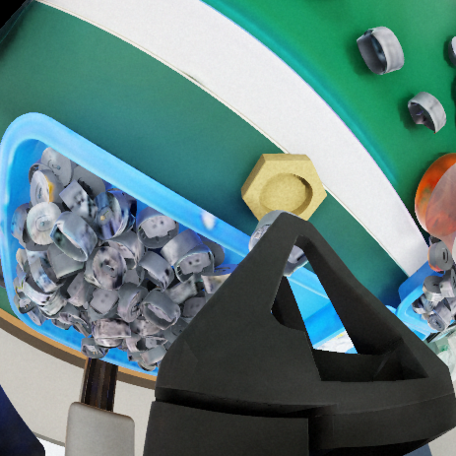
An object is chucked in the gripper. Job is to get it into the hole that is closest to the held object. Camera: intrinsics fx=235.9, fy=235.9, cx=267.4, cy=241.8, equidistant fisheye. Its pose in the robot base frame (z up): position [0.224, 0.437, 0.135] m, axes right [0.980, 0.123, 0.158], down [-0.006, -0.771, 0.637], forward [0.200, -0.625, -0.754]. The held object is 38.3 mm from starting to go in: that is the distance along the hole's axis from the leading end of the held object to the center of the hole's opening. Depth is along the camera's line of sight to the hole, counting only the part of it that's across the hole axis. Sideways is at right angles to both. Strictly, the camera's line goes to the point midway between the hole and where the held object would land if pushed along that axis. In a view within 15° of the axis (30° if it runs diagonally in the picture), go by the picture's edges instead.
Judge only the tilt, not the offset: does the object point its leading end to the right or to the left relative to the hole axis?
right

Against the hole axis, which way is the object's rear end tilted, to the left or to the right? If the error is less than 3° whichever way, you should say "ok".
left

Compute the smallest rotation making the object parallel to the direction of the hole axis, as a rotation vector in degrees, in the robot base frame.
[3, 23, 0]

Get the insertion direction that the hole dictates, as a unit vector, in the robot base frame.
[0.00, 0.00, -1.00]

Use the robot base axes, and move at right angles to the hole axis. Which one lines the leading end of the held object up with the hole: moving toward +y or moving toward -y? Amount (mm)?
0 mm

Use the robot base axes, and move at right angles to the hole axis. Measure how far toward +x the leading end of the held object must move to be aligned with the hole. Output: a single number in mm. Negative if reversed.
9

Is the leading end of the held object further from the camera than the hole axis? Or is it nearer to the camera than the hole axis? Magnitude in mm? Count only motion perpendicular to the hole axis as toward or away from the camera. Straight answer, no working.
nearer, 4 mm

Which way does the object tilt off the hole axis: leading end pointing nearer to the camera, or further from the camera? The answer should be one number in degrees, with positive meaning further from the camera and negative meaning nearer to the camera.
14

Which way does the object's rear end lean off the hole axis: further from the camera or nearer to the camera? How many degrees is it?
nearer, 14°
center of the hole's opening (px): (286, 196)
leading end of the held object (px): (285, 236)
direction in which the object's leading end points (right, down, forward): [0.24, -0.54, 0.81]
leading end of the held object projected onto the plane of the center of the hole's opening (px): (271, 196)
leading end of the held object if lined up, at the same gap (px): (304, 235)
